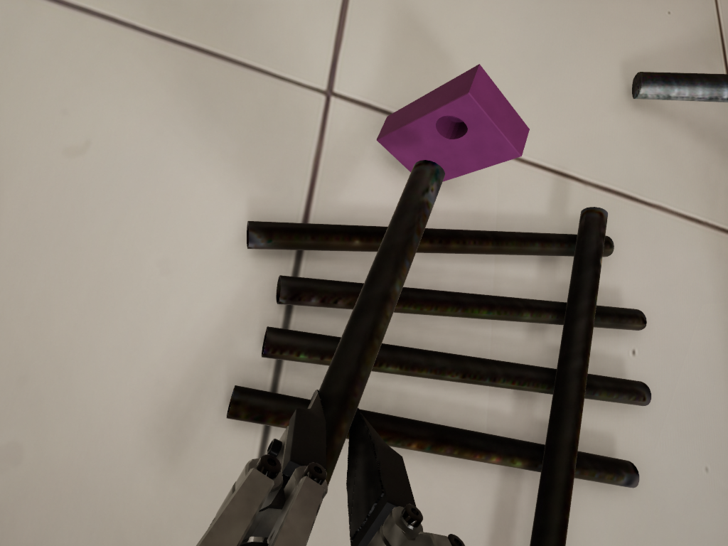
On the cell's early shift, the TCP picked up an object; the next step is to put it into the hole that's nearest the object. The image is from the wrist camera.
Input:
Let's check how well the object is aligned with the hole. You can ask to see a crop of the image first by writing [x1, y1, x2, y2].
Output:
[340, 70, 560, 290]
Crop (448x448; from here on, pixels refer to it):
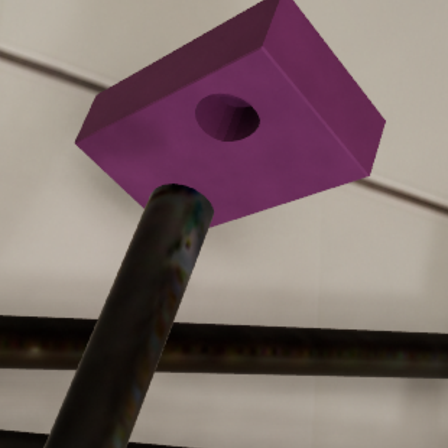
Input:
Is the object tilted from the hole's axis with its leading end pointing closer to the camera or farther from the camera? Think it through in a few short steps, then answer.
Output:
Leading end at (181, 208)
50 mm back along its center line: (123, 353)
If it were straight, that would be at (121, 361)
The difference has a component of 7.9 px closer to the camera
At about 1.73 px/mm, that's 7.9 / 1.73 = 4.6 mm
Its tail end leans asin(4.6 / 50) = 5° that way, so its leading end points farther from the camera
Answer: farther
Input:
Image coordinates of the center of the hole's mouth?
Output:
(227, 118)
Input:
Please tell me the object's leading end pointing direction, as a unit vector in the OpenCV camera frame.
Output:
[0.36, -0.83, 0.43]
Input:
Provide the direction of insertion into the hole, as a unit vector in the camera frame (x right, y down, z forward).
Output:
[0.36, -0.87, 0.35]
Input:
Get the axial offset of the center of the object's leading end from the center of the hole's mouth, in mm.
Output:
34.7 mm
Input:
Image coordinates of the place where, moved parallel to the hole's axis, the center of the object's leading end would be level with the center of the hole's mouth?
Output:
(217, 114)
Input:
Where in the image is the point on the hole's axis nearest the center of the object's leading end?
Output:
(191, 212)
